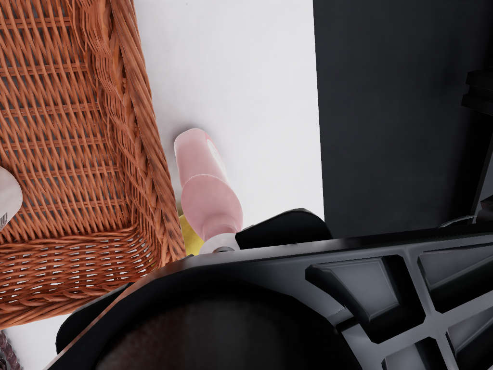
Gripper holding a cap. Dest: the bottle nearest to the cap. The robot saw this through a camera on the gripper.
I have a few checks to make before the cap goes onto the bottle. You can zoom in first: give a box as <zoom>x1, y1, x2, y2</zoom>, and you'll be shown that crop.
<zoom>190, 200, 290, 300</zoom>
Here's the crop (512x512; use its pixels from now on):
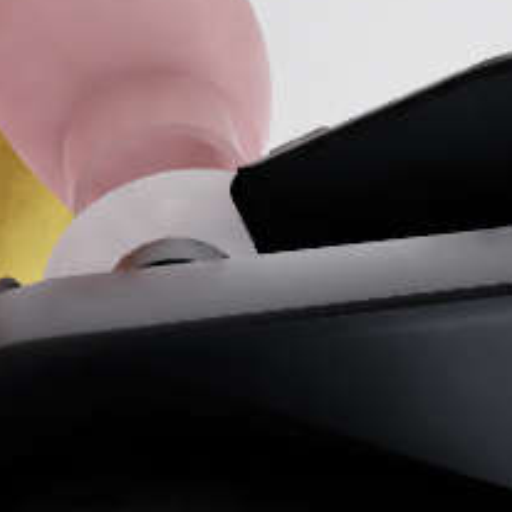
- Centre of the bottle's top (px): (161, 195)
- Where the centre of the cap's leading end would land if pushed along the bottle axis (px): (161, 190)
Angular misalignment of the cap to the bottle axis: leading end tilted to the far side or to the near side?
Far side
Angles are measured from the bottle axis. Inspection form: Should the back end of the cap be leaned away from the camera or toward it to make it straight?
The back end should be leaned 4.1° away from the camera.
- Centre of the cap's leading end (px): (185, 282)
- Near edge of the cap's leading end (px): (156, 168)
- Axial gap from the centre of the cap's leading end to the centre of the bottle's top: 15 mm
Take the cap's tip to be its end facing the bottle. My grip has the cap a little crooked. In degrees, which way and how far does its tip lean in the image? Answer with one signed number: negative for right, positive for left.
-3.0°
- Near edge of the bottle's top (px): (144, 126)
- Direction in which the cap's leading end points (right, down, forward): [-0.17, -0.43, 0.88]
